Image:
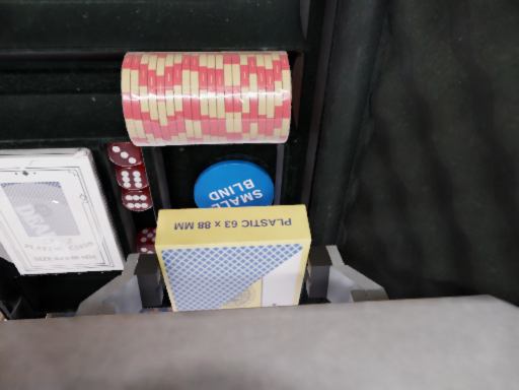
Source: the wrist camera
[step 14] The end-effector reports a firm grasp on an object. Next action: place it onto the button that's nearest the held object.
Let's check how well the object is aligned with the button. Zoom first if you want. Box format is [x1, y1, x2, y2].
[120, 90, 360, 330]
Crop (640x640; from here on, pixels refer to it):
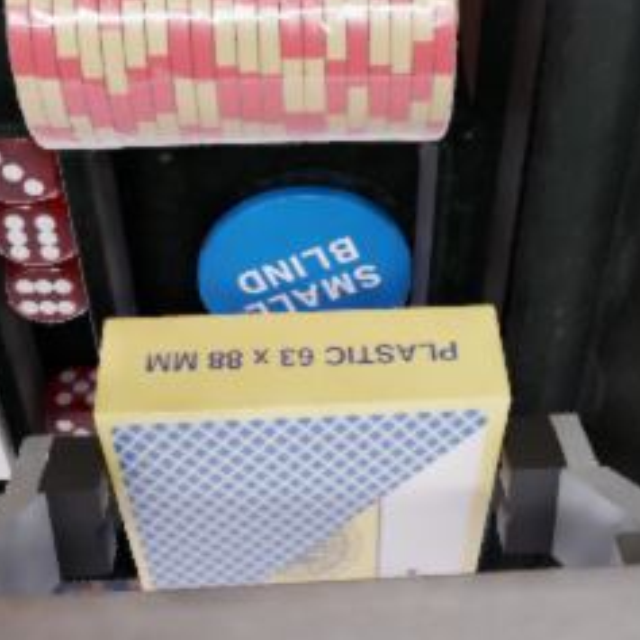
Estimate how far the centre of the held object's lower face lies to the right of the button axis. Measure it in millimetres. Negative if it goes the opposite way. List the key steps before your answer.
Leading end at (307, 458), button at (306, 281)
Gap along the axis ≈ 47.3 mm
Pushed straight on, it lands at (301, 294)
Its miss has a component of 5.1 px to the left
Scale that way ≈ 4.38 px/mm
Offset = 5.1 / 4.38 = 1.2 mm
So: -1.2
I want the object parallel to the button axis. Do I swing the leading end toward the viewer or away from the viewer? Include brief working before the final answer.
If it were straight, the object would be seen about 52° from end-on
It's seen about 57° from end-on
Its tail end leans 57 - 52 = 5° away from the viewer, so its leading end points toward the viewer
So: Away
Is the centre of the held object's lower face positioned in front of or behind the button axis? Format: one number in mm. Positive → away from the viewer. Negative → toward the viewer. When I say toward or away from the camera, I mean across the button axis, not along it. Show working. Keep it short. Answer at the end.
Leading end at (307, 458), button at (306, 281)
Gap along the axis ≈ 47.3 mm
Pushed straight on, it lands at (301, 294)
Its miss has a component of 13.3 px away from the viewer
Scale that way ≈ 3.22 px/mm
Offset = 13.3 / 3.22 = 4.1 mm
So: +4.1
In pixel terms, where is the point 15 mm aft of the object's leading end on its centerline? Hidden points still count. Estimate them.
(309, 526)
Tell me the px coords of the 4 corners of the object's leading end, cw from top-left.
(103, 316), (495, 302), (452, 559), (168, 574)
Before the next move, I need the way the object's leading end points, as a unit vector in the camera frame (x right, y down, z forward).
[-0.07, -0.74, 0.67]
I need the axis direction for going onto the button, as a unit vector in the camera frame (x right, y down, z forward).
[-0.07, -0.67, 0.74]
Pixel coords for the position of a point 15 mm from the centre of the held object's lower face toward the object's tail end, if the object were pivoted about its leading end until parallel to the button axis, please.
(310, 522)
